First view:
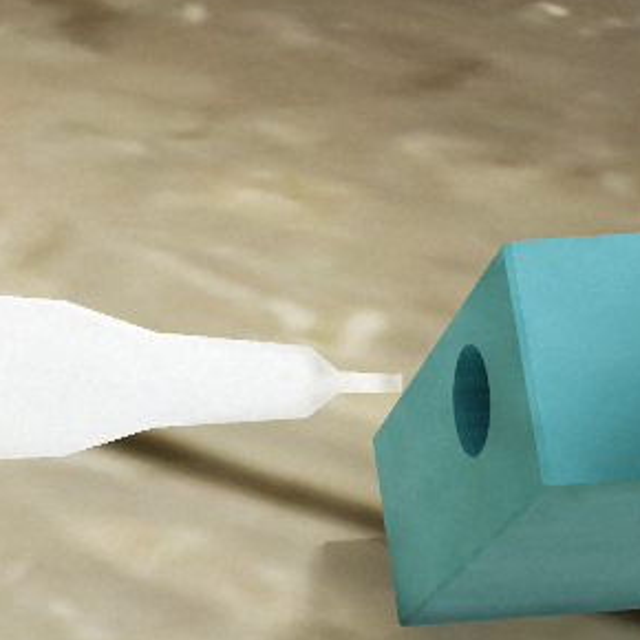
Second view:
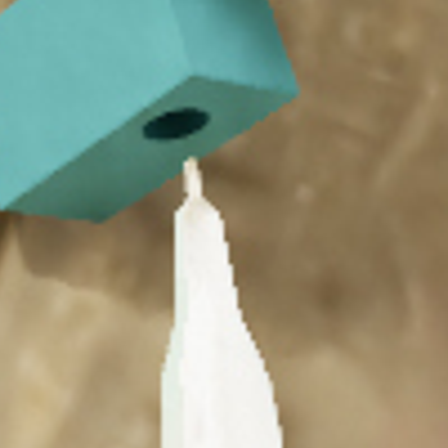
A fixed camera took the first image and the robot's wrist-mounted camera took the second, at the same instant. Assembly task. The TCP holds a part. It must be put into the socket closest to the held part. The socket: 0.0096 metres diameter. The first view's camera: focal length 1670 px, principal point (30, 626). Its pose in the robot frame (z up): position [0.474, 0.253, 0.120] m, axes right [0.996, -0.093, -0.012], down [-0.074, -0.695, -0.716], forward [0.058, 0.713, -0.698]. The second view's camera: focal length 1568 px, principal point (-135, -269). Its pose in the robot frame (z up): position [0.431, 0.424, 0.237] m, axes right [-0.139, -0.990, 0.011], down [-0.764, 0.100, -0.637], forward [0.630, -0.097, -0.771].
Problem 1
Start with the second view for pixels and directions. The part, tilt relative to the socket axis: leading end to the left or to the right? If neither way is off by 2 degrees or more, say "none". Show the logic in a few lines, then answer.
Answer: Leading end at (190, 161)
30 mm back along its center line: (216, 391)
If it were straight, that would be at (255, 387)
The difference has a component of 38.9 px to the left
At about 8.11 px/mm, that's 38.9 / 8.11 = 4.8 mm
Its back end leans asin(4.8 / 30) = 9° that way, so its leading end points to the right
Answer: right
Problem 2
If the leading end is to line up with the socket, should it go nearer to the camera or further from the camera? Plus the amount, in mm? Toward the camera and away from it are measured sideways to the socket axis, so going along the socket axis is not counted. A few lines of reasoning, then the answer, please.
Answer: The second view: leading end at (190, 161), socket at (175, 125)
The first view: leading end at (401, 383), socket at (471, 401)
Let g be the gap along the axis, d the offset away from the second view's camera, and s the offset to the right in the second view
s ≈ 0.6 mm
In the second view it looks 5.0 mm out along the axis: 0.92 g + 0.39 d = 5.0
In the first view it looks -1.9 mm across the axis (down is positive): 0.93 d + 0.37 s = -1.9
Solving: g = 6.4 mm, d = -2.3 mm
Answer: 2.3 mm further
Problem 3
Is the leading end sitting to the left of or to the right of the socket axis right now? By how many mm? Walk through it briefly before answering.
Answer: Leading end at (190, 161), socket at (175, 125)
Gap along the axis ≈ 6.4 mm
Pushed straight in, it lands at (178, 117)
Its miss has a component of 4.4 px to the right
Scale that way ≈ 7.23 px/mm
Offset = 4.4 / 7.23 = 0.6 mm
Answer: 0.6 mm right
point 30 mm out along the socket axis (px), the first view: (123, 424)
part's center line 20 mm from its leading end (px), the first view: (163, 380)
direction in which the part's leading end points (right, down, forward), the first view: [1.00, 0.02, -0.07]
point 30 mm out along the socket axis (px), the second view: (237, 341)
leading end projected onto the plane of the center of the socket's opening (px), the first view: (475, 378)
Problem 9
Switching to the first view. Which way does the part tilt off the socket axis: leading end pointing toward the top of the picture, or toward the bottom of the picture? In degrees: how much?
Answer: 5 degrees down
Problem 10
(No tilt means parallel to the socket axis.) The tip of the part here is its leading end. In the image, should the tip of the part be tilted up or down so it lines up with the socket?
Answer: up
